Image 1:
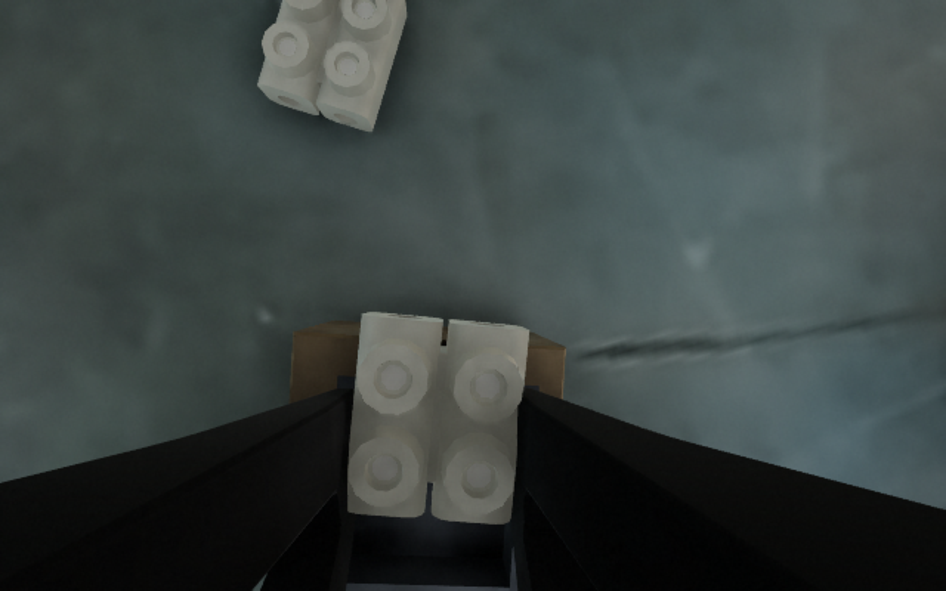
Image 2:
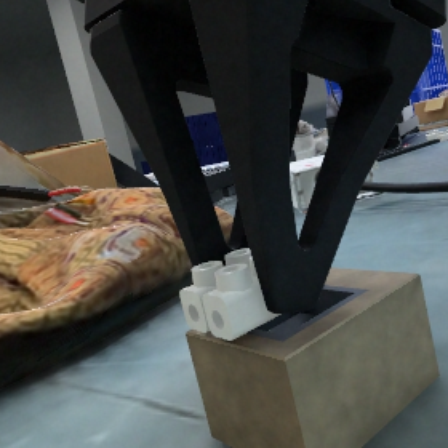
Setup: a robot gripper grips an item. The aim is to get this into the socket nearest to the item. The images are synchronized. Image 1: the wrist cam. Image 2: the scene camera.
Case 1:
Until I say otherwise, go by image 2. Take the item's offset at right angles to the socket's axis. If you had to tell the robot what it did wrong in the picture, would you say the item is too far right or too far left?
I'd say it's too far left.

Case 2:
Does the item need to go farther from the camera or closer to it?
Farther from the camera, by 8.5 mm.

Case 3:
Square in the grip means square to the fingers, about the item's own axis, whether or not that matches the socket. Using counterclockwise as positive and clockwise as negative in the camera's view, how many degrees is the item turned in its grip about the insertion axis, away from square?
-5°

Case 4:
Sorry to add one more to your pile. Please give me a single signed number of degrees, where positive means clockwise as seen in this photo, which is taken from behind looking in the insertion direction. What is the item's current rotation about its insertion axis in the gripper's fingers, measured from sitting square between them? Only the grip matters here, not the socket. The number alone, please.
5

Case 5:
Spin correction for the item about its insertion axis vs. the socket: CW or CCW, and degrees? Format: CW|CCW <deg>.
CCW 2
